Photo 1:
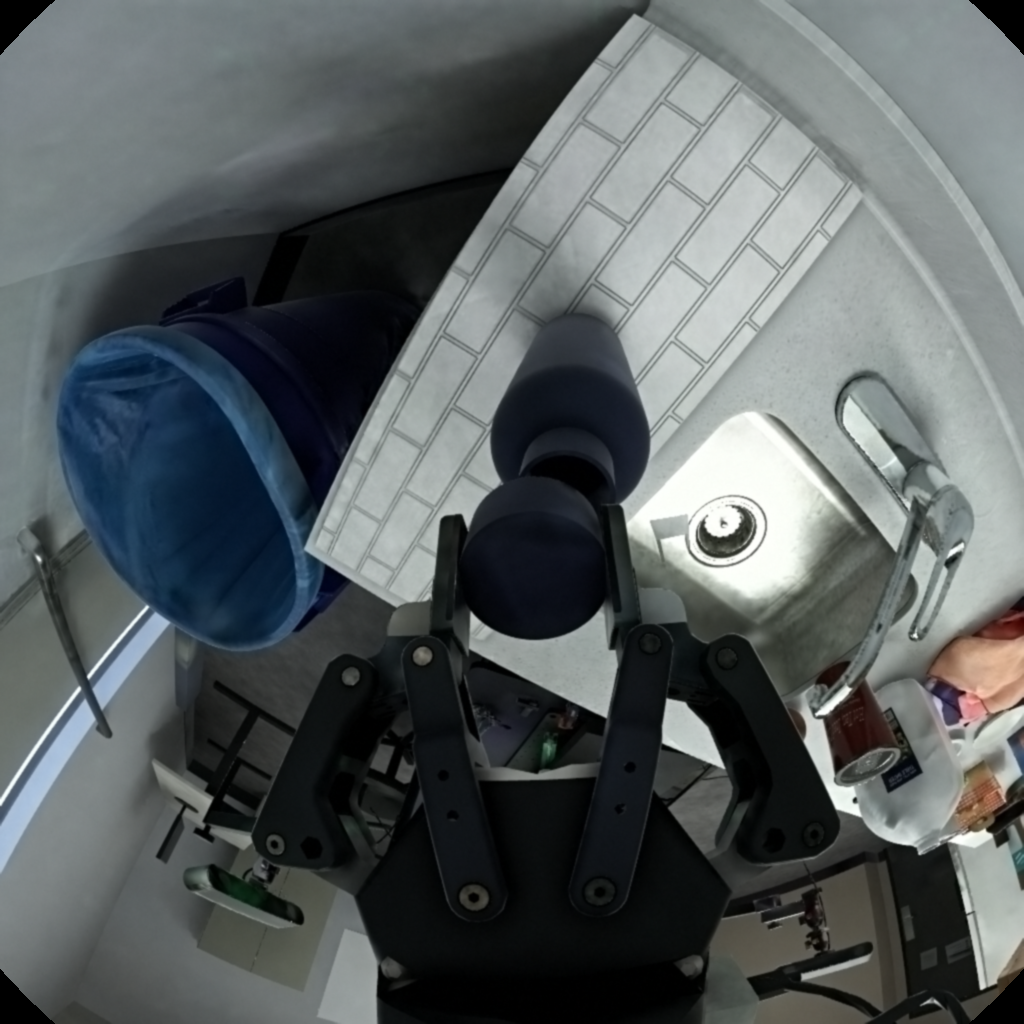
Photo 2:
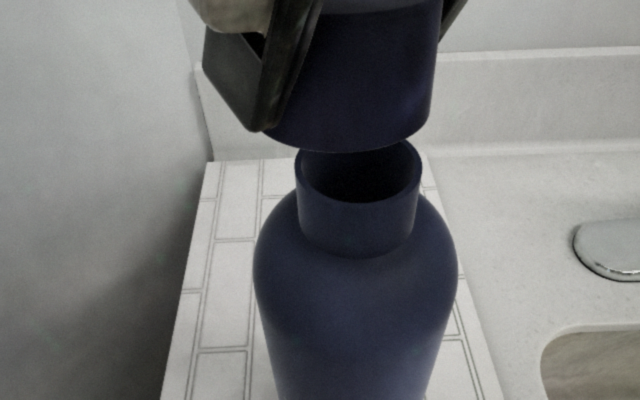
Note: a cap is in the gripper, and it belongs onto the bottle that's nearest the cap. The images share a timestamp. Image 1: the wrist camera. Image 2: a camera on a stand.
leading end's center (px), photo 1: (535, 536)
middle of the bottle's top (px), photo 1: (565, 496)
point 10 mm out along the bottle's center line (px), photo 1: (563, 510)
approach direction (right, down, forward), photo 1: [0.14, -0.53, 0.84]
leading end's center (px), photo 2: (339, 109)
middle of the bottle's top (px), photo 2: (357, 162)
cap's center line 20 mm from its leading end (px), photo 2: (339, 24)
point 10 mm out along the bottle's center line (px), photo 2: (358, 134)
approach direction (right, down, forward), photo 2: [0.03, 0.71, 0.71]
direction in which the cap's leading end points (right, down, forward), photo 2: [0.03, 0.81, 0.59]
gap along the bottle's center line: 0.023 m
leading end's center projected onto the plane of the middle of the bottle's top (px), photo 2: (339, 179)
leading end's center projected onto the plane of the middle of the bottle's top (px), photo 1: (541, 500)

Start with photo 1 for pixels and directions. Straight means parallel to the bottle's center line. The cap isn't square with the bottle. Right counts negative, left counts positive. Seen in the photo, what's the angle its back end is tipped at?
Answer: -4.5°

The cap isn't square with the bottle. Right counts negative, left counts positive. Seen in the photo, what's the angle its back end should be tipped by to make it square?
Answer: 4.5°

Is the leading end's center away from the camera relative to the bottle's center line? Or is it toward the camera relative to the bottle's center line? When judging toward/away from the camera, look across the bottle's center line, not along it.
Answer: away

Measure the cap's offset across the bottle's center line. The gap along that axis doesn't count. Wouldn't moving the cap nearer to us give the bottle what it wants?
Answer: Yes

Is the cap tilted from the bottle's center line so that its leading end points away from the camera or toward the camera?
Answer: away

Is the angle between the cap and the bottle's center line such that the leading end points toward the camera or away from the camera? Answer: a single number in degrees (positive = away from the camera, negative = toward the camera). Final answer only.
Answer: 7.7

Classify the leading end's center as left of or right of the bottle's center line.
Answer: left
